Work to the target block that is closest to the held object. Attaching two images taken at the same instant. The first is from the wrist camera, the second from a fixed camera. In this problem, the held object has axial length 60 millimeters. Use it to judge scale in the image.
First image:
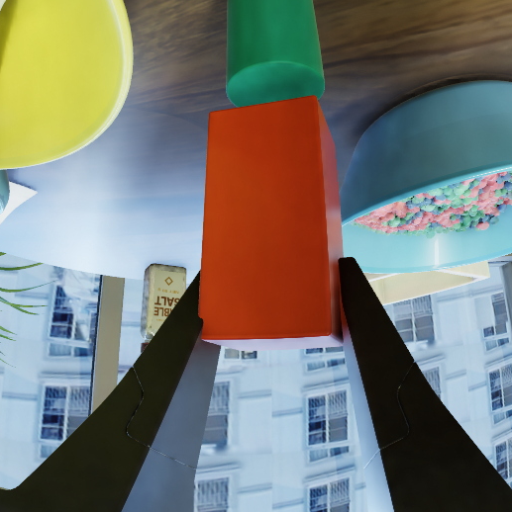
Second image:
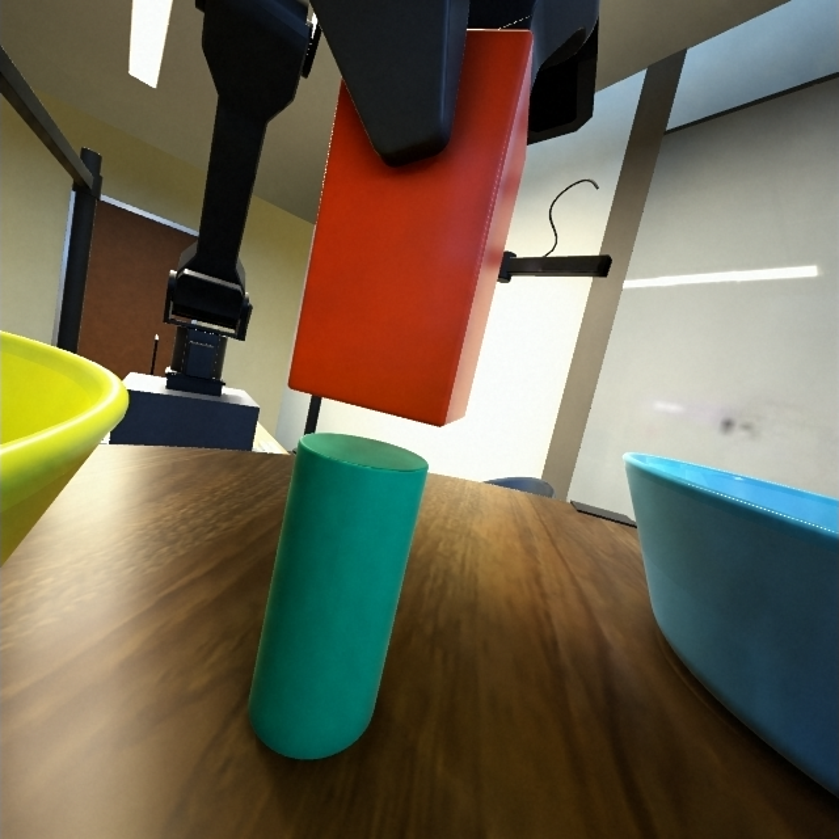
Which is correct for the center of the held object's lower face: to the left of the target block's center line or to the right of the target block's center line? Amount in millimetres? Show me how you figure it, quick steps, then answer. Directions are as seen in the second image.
Leading end at x=387, y=405, target block at x=366, y=449
Gap along the axis ≈ 10.4 mm
Pushed straight on, it lands at x=377, y=453
Its miss has a component of 11.4 px to the right
Scale that way ≈ 4.71 px/mm
Offset = 11.4 / 4.71 = 2.4 mm
Answer: Right, 2.4 mm
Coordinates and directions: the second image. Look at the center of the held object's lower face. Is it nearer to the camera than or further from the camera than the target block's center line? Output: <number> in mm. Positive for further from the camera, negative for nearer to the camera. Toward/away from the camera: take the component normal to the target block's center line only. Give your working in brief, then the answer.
The second image: leading end at x=387, y=405, target block at x=366, y=449
The first image: leading end at x=275, y=128, target block at x=275, y=91
Let g be the gap along the axis, d the offset away from the second image's camera, and s the offset to the right in the second image
s ≈ 2.4 mm
In the second image it looks 9.7 mm out along the axis: 0.98 g + 0.22 d = 9.7
In the first image it looks -0.5 mm across the axis (right is positive): 0.85 d + 0.53 s = -0.5
Solving: g = 10.4 mm, d = -2.1 mm
Answer: -2.1
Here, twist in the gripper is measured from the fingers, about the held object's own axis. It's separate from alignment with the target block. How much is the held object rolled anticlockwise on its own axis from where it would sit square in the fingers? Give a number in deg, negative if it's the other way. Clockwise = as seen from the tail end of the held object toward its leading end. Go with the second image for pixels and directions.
10
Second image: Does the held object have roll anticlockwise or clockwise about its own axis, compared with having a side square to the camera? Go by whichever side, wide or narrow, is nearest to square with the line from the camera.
Clockwise
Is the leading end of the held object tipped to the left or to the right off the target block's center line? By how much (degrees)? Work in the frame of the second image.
0°
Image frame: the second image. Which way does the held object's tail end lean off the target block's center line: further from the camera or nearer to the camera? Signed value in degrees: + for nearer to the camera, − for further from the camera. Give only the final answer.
0
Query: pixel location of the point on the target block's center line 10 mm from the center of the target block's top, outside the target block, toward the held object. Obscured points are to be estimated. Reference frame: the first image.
x=277, y=121
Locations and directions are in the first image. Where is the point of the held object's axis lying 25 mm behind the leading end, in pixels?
x=277, y=212
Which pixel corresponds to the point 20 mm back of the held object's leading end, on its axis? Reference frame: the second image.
x=409, y=309
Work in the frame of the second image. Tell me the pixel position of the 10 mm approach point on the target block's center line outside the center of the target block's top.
x=376, y=404
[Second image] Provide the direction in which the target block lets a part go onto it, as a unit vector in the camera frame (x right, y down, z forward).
[-0.23, 0.97, 0.11]
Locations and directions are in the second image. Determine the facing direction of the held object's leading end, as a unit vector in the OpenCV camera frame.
[-0.22, 0.97, 0.11]
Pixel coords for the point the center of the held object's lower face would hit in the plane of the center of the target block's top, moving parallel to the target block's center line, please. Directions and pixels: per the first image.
x=274, y=97
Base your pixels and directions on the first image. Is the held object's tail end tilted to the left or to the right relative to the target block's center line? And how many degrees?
0°
